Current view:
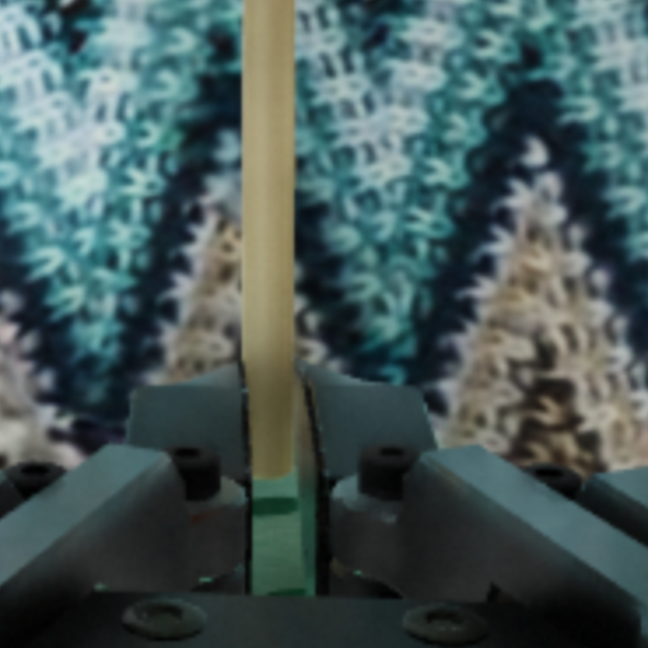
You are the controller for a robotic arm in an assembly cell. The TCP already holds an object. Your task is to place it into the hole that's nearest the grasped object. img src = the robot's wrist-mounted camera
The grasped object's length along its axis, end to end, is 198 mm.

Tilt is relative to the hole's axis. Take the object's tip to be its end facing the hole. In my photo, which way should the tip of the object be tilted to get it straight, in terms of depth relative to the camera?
Away from the camera
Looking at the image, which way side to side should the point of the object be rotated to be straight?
Right
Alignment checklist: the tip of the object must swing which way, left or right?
right
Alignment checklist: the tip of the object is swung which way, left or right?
left
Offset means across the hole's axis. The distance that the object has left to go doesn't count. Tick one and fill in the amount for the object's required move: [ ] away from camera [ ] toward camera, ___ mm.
Away from camera, 3.2 mm
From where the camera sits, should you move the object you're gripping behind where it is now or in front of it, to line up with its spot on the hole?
Behind
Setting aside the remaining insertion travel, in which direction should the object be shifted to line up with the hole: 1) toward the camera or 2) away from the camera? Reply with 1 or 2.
2
